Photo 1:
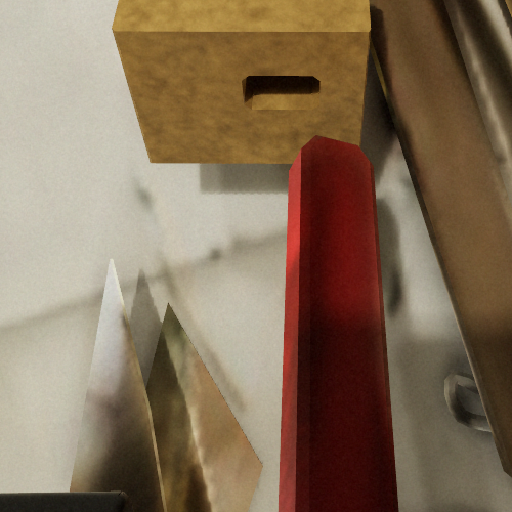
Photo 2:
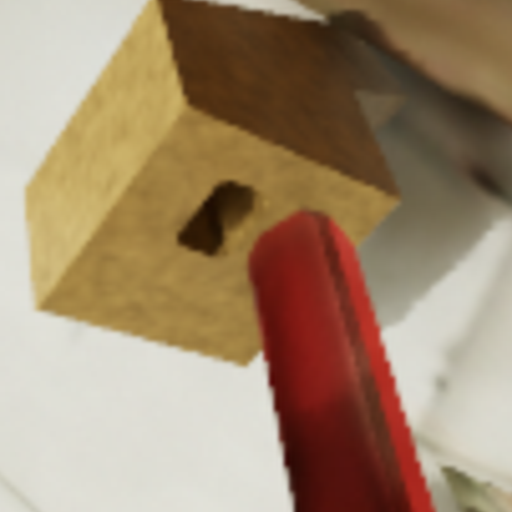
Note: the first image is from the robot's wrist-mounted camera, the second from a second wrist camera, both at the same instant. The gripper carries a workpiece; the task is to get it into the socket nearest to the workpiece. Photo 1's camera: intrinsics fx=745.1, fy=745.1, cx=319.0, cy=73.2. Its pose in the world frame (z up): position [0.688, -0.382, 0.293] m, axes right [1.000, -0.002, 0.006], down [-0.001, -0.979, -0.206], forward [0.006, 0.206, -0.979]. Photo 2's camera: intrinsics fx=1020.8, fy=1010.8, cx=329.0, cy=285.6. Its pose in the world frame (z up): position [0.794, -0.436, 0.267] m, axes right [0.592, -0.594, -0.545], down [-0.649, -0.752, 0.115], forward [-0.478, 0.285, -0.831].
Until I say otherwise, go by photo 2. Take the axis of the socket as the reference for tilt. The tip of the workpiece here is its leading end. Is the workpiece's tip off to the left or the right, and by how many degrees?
The right, 4°
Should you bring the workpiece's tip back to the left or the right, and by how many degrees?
The left, 4°
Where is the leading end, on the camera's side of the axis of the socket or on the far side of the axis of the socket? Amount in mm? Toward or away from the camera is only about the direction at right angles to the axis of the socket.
Camera's side, 5.2 mm
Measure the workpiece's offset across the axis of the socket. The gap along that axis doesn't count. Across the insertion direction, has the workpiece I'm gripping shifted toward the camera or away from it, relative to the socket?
It has shifted toward the camera.
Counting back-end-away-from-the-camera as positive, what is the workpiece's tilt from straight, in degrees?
-4 degrees
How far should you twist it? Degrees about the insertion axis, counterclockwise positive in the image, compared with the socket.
+20
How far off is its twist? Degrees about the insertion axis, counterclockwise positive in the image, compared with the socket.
-20
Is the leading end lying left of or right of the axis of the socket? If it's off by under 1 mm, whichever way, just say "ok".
Right
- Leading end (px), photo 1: (330, 151)
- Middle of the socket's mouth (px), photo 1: (281, 93)
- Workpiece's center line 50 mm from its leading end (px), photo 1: (332, 319)
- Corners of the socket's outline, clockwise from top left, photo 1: (240, 75), (320, 75), (319, 109), (244, 109)
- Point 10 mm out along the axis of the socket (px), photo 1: (280, 121)
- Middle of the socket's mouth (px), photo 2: (224, 220)
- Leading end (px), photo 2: (295, 235)
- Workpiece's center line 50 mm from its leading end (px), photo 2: (337, 414)
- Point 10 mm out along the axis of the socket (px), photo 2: (232, 250)
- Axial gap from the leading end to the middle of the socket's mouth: 16.1 mm
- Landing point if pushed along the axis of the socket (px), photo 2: (279, 187)
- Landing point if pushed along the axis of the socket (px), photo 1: (330, 105)
